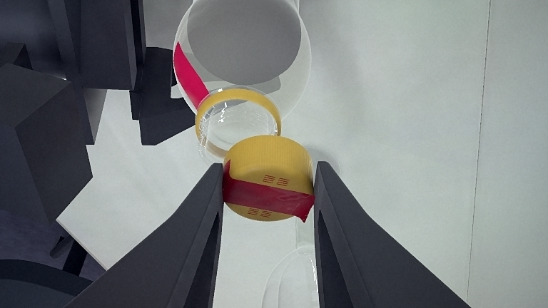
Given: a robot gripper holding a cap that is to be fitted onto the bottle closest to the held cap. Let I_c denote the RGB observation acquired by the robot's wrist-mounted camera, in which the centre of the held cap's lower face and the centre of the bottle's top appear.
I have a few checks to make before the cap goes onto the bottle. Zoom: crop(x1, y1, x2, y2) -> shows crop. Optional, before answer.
crop(120, 60, 330, 270)
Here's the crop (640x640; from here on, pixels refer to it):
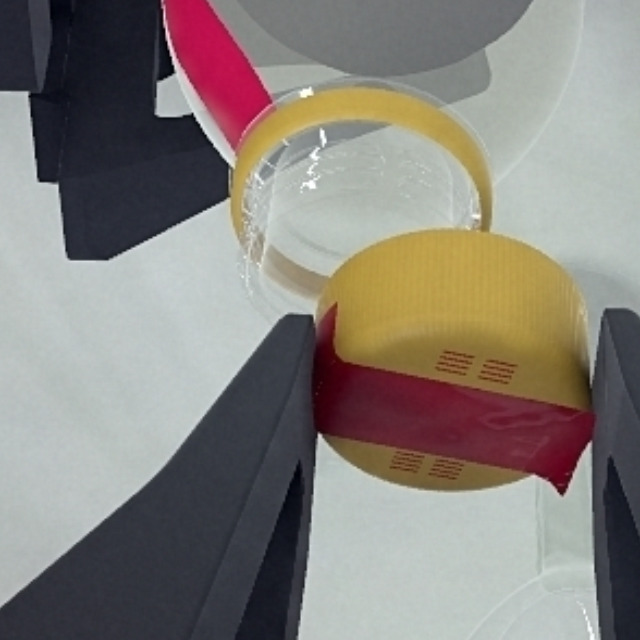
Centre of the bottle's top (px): [357, 284]
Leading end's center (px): [451, 325]
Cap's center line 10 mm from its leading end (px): [450, 396]
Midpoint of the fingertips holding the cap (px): [455, 356]
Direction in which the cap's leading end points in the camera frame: [0.00, -0.73, 0.69]
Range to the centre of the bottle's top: 14.2 cm
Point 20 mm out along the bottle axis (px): [347, 419]
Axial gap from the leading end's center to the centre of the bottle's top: 5 mm
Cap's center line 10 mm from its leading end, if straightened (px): [451, 392]
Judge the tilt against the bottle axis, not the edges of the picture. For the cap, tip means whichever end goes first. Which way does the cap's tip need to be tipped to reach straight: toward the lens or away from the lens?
Away from the lens, by 4°.
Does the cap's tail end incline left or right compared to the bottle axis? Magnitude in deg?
1° left
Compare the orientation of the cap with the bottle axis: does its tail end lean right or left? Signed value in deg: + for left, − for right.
1
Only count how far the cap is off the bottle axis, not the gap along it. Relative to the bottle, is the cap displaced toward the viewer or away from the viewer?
Away from the viewer
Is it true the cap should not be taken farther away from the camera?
Yes
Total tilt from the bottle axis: 4°
